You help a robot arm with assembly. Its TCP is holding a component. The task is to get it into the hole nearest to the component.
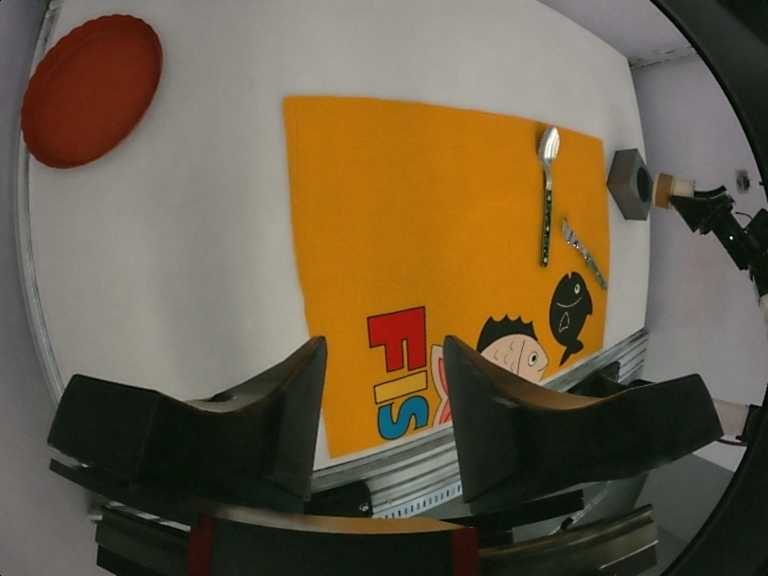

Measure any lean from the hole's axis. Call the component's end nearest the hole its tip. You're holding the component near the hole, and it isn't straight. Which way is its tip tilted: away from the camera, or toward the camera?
toward
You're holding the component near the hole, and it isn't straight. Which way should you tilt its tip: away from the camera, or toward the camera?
away
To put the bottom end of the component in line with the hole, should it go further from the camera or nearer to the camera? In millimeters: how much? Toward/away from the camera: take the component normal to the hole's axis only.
Unclear from this view: probably between 25.0 mm nearer and 1.0 mm nearer. I'd look again from closer, or from another side.
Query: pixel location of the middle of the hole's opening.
[643, 184]
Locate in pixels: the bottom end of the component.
[654, 188]
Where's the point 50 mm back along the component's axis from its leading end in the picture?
[677, 194]
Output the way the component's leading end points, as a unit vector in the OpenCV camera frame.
[-0.59, -0.35, 0.73]
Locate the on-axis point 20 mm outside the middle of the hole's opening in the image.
[651, 184]
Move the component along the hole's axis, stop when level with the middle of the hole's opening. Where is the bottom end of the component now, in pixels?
[644, 188]
